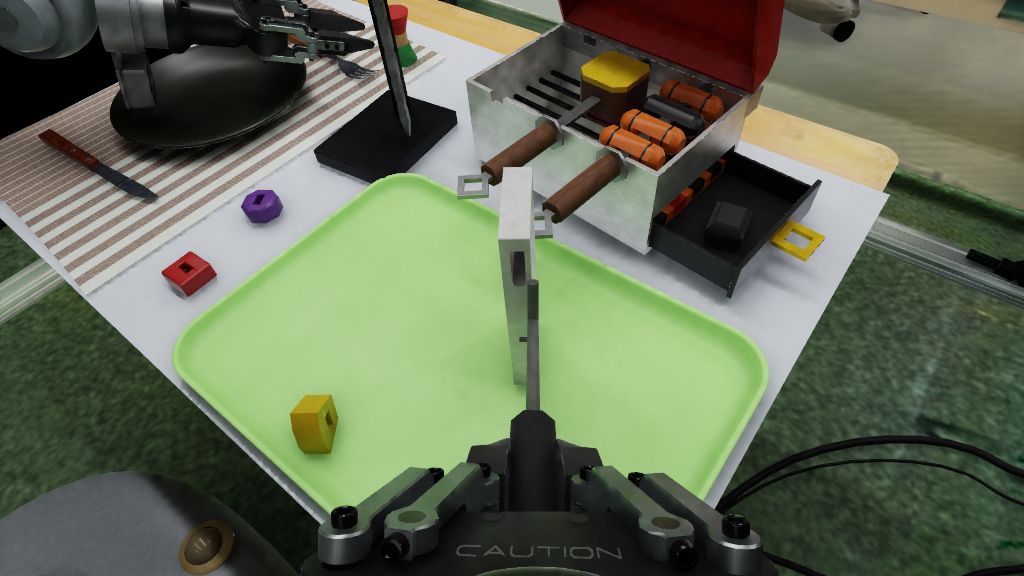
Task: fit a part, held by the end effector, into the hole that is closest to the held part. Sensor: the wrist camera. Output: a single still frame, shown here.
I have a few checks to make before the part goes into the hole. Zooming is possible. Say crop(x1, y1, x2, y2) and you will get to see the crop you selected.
crop(350, 180, 660, 490)
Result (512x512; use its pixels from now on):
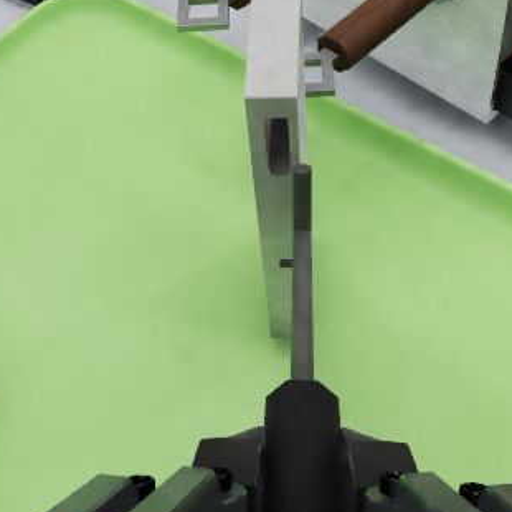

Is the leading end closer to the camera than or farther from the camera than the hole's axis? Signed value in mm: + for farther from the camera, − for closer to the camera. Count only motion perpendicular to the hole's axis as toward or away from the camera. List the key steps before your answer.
Leading end at (302, 201), hole at (277, 147)
Gap along the axis ≈ 14.3 mm
Pushed straight in, it lands at (303, 167)
Its miss has a component of 18.5 px farther from the camera
Scale that way ≈ 1.96 px/mm
Offset = 18.5 / 1.96 = 9.4 mm
=> 9.4

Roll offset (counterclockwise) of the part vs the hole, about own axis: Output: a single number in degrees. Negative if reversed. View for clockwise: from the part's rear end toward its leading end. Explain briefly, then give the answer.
Across its leading end, its midline runs from (293, 201) to (311, 201)
Matched to the hole, that would run from (293, 201) to (311, 200)
So it's rolled about 1° clockwise
=> -1

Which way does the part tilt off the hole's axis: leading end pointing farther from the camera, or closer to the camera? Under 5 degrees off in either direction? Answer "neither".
Farther

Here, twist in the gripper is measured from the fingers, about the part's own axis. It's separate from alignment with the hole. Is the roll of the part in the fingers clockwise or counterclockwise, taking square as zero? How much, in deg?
1 degree counterclockwise

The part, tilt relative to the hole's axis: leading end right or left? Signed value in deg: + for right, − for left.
0

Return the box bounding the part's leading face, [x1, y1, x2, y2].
[293, 163, 311, 237]

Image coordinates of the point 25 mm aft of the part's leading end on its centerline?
(302, 239)

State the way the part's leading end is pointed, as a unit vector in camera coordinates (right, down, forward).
[0.03, -0.44, 0.90]

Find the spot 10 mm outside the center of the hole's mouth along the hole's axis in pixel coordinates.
(276, 171)

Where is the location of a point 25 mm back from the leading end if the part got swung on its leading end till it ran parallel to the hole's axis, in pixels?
(300, 264)
